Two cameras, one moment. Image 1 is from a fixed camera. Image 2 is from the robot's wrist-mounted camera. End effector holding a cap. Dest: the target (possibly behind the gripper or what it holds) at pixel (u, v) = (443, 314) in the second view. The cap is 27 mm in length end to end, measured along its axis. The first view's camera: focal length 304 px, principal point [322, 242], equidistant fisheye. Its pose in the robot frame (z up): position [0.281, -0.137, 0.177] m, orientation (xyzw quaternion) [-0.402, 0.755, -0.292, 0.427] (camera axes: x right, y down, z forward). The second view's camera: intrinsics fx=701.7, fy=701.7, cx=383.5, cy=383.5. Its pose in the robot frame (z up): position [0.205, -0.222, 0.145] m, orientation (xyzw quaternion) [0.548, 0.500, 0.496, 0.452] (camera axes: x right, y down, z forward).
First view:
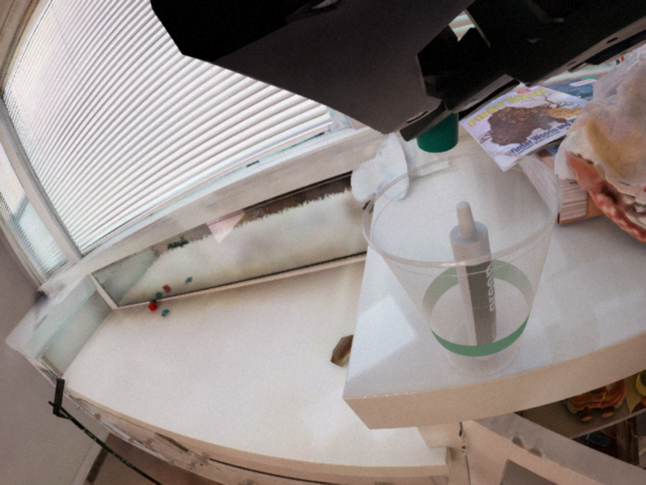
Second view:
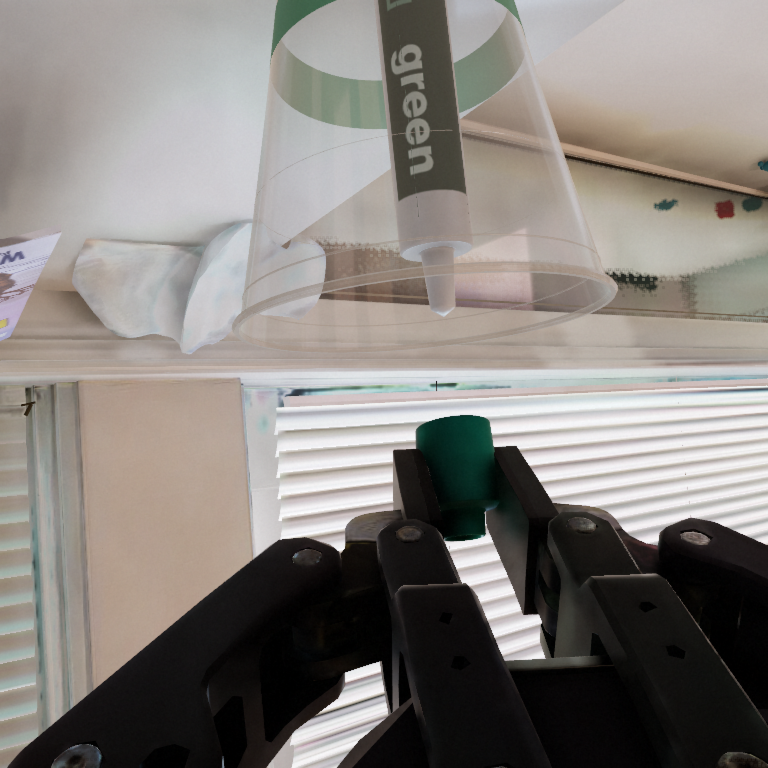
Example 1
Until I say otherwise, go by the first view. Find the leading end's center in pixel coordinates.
[438, 141]
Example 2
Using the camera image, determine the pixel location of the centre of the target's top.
[461, 202]
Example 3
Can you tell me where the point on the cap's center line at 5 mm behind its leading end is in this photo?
[437, 130]
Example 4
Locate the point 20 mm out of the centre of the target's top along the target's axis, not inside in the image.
[451, 158]
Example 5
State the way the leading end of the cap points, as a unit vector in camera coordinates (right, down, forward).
[0.28, 0.67, 0.68]
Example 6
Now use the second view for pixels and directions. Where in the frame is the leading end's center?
[452, 425]
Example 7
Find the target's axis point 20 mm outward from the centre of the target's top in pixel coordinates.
[452, 397]
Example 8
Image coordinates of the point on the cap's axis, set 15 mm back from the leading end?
[457, 485]
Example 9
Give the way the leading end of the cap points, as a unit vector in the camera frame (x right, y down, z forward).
[-0.06, -0.93, 0.36]
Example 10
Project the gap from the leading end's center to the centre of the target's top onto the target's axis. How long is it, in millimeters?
26 mm
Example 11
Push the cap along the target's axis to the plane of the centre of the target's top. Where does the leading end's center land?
[441, 318]
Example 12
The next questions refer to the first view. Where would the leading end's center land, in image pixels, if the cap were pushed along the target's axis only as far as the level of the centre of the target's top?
[453, 198]
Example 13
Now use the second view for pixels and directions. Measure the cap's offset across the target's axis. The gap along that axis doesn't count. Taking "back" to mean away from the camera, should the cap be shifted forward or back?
forward
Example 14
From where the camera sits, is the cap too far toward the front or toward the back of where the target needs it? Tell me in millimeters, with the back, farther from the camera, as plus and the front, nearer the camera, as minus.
+5 mm
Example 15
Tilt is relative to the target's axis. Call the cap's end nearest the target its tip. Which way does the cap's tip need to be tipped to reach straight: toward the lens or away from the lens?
Toward the lens, by 16°.
